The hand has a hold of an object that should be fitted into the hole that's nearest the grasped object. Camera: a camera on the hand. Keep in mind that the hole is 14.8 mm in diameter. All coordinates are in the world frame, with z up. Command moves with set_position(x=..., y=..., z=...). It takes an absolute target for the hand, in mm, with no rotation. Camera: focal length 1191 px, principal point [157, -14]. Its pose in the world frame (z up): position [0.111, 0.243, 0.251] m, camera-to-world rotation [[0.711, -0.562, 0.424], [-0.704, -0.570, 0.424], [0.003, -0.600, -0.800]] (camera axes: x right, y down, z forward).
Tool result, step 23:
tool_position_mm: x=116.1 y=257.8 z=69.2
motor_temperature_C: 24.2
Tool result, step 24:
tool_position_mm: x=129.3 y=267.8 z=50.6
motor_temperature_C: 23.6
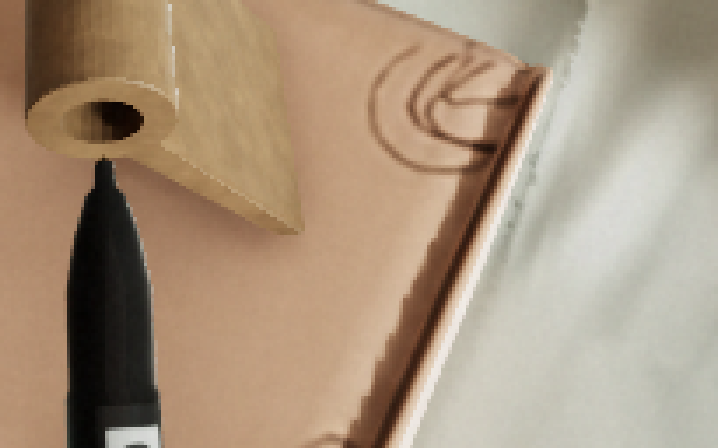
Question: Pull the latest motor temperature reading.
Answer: 23.6 C
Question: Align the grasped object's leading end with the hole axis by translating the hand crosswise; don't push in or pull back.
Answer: set_position(x=129.2, y=267.9, z=42.8)
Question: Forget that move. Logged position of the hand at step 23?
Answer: x=116.1 y=257.8 z=69.2
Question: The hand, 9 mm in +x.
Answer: set_position(x=138.3, y=267.8, z=50.6)
